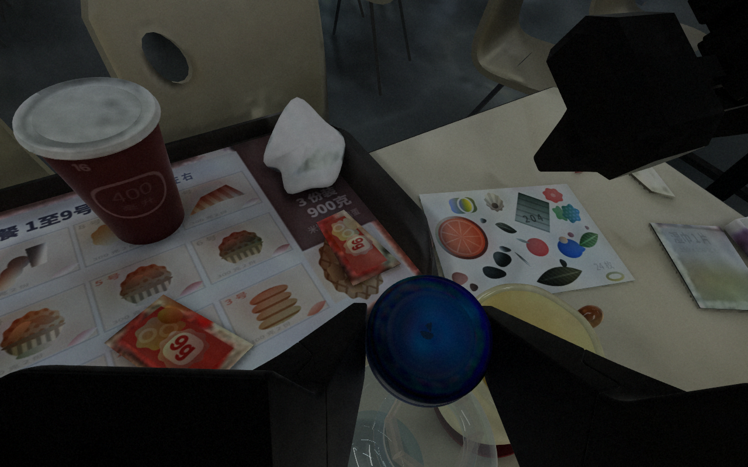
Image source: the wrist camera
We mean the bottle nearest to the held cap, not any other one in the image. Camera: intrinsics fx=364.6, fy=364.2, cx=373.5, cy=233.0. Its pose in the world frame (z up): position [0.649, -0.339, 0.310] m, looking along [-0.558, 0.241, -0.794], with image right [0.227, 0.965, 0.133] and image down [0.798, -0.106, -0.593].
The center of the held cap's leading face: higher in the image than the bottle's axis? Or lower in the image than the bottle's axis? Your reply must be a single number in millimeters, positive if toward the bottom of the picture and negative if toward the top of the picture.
-18

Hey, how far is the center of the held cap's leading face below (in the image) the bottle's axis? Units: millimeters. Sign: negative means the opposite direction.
-18

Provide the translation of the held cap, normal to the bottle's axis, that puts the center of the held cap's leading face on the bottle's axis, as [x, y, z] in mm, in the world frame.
[18.6, 2.1, 0.0]

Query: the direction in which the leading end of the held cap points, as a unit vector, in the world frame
[-0.13, 0.16, -0.98]

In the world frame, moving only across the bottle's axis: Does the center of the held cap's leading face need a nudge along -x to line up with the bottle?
no

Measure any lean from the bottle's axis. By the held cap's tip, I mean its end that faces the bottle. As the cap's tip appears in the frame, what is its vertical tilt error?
Tip tilted up

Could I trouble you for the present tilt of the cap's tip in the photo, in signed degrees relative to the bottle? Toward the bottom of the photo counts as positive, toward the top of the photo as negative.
-10°

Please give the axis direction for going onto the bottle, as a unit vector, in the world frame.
[0.00, 0.00, -1.00]

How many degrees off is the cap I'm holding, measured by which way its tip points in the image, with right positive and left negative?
7°

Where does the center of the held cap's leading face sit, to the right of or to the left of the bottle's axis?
left

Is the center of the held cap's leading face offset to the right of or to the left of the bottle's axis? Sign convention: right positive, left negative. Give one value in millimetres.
-6

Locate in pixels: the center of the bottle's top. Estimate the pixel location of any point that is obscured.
(437, 423)

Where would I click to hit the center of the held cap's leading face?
(422, 344)

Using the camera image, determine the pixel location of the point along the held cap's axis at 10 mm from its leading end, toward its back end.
(427, 337)

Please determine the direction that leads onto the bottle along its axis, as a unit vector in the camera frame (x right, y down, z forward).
[-0.13, 0.59, 0.79]

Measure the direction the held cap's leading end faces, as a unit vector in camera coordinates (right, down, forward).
[-0.01, 0.46, 0.89]

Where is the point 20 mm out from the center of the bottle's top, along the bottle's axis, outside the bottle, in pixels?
(459, 408)

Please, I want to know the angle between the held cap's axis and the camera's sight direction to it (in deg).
13

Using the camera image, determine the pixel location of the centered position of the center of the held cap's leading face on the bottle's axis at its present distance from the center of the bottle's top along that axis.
(452, 413)

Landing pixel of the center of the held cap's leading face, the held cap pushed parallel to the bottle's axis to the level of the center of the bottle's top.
(411, 360)
